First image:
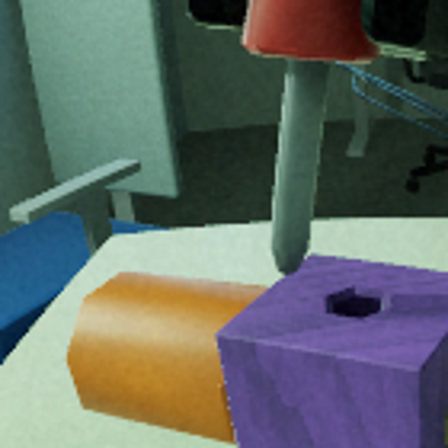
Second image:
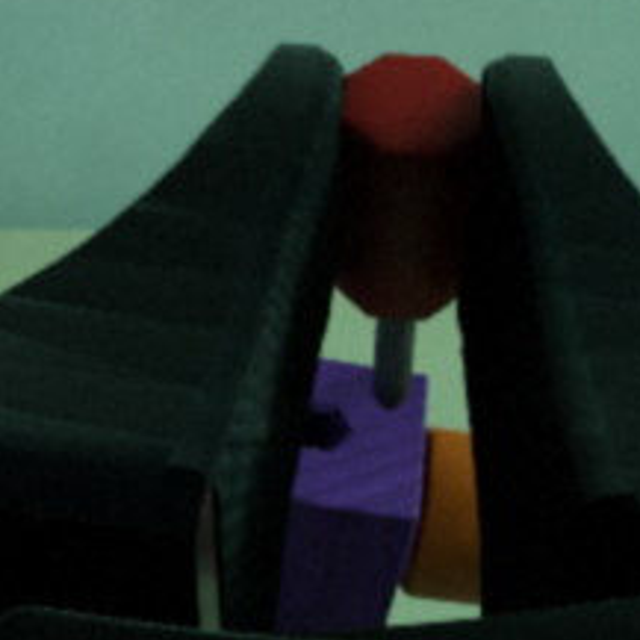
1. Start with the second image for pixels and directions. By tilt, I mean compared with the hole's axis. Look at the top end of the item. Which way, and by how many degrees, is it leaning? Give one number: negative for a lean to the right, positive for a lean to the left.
+6°

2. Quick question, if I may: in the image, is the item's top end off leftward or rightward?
It is off 6° leftward.

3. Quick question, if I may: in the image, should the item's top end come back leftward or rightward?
It should come back 6° rightward.

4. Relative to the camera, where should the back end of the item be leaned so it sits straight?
Away from the camera

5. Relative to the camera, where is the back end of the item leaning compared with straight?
Toward the camera

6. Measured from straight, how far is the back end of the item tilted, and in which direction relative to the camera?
10°, toward the camera

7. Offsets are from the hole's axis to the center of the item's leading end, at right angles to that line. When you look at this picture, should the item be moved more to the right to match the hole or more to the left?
left

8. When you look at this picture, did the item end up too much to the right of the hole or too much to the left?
right

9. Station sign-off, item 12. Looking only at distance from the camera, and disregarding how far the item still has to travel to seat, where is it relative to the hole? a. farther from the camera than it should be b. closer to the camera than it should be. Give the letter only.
a

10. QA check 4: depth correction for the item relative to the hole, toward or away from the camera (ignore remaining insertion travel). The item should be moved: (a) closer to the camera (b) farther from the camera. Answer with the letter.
a

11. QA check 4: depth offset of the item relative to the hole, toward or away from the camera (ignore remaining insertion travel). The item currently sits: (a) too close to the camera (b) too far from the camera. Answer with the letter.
b
